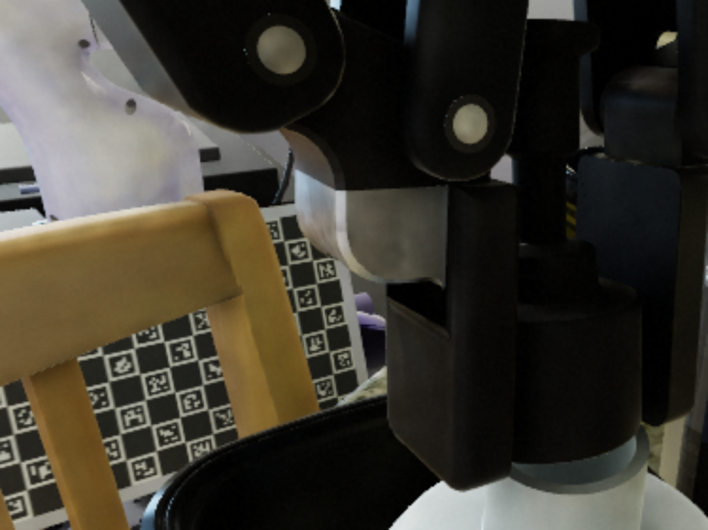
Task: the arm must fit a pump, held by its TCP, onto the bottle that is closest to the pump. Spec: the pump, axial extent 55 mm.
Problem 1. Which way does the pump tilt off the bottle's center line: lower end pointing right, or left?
Right

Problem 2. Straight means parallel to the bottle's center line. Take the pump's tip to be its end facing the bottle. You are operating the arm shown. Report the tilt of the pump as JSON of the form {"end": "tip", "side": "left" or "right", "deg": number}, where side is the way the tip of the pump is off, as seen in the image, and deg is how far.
{"end": "tip", "side": "right", "deg": 3.7}

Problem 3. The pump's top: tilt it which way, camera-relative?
Toward the camera.

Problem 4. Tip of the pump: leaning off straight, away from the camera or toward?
Toward

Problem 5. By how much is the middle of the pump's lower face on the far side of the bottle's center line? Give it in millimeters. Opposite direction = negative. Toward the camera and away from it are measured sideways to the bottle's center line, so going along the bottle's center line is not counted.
-0.4

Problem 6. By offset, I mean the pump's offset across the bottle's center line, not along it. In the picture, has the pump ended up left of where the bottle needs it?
Yes
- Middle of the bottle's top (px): (568, 437)
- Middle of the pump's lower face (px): (544, 421)
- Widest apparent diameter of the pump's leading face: 193 px
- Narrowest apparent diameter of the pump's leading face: 81 px
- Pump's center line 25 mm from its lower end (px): (542, 251)
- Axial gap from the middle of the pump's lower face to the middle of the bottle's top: 3.0 mm
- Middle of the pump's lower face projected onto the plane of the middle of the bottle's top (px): (543, 438)
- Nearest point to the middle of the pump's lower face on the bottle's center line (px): (569, 420)
